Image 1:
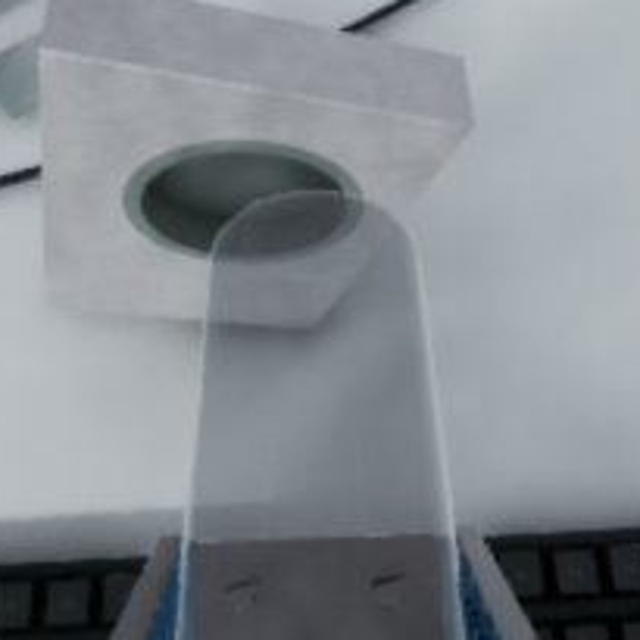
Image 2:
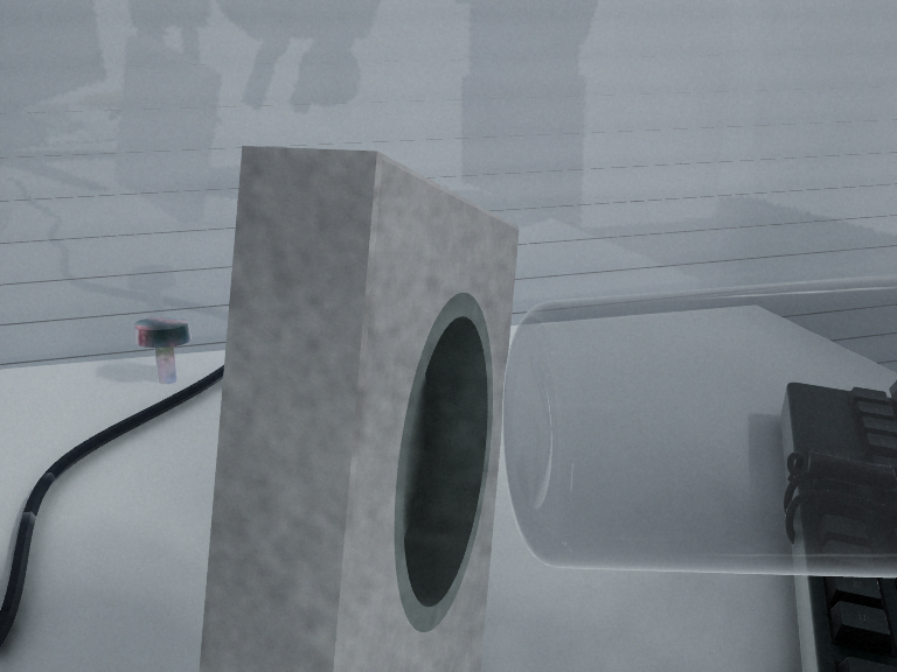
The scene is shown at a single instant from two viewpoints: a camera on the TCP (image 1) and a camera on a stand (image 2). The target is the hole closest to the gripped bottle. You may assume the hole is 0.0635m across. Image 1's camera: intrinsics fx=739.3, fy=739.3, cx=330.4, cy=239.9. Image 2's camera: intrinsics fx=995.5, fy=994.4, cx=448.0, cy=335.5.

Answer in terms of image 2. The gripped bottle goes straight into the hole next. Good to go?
Not yet. Swing the gripped bottle's rear end 8 degrees toward the bottom of the picture and 5 degrees away from the viewer, pivoting on its leading end. Move the gripped bottle 8.3 mm toward the bottom of the picture and 19.7 mm toward the viewer. Then guide it straight in.
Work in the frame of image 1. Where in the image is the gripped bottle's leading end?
(315, 249)
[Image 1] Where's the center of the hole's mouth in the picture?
(245, 210)
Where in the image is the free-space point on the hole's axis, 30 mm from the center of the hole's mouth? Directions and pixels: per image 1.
(243, 299)
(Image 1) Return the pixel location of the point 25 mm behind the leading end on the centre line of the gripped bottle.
(316, 320)
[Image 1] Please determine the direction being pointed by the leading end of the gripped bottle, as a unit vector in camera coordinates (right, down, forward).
[-0.02, -0.80, 0.61]
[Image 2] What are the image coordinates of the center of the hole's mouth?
(451, 459)
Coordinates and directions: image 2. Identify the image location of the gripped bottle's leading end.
(533, 433)
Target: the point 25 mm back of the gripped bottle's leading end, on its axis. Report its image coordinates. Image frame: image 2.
(639, 430)
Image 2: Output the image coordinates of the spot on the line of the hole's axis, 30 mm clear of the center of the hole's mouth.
(586, 476)
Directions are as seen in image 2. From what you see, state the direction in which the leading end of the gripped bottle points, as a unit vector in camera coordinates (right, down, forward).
[-0.94, 0.06, 0.33]
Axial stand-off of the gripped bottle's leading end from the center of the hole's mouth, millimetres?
14.0 mm
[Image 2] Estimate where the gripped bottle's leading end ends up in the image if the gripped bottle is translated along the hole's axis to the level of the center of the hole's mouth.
(476, 426)
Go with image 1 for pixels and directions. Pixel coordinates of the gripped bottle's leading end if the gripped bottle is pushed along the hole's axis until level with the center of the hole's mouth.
(314, 209)
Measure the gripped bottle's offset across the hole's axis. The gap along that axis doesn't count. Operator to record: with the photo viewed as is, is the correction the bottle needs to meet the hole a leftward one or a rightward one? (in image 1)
Leftward
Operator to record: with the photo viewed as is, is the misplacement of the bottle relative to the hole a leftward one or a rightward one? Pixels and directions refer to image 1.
Rightward
